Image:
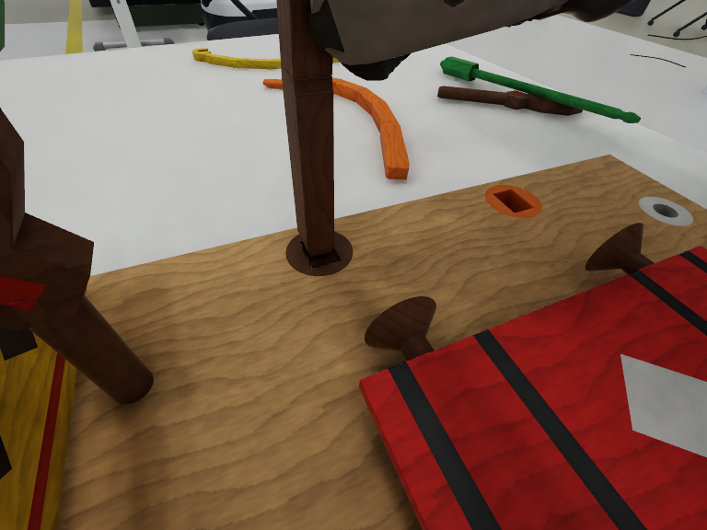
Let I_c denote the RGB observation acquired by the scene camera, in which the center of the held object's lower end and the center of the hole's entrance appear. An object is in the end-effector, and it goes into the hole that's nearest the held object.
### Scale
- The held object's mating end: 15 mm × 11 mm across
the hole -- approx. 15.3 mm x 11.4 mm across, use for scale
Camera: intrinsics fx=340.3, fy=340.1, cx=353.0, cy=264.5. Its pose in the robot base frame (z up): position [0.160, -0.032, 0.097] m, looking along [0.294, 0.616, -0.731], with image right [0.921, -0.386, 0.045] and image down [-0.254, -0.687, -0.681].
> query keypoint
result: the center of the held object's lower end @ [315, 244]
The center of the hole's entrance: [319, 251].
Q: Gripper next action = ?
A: Move the object 1.4 mm right and 1.4 mm to the near side. Then slide it straight in.

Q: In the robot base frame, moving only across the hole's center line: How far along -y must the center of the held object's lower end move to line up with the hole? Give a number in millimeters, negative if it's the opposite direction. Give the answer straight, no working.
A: 1.7

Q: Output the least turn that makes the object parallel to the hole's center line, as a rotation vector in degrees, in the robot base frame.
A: [2, 0, 0]

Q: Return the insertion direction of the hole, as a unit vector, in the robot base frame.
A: [0.00, 0.00, -1.00]
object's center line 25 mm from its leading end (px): [313, 193]
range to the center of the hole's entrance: 14.3 cm
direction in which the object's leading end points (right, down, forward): [-0.04, 0.70, 0.71]
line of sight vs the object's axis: 48 deg
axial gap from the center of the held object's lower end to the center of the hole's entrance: 2.3 mm
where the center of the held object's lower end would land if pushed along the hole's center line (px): [316, 248]
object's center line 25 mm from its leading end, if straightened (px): [313, 195]
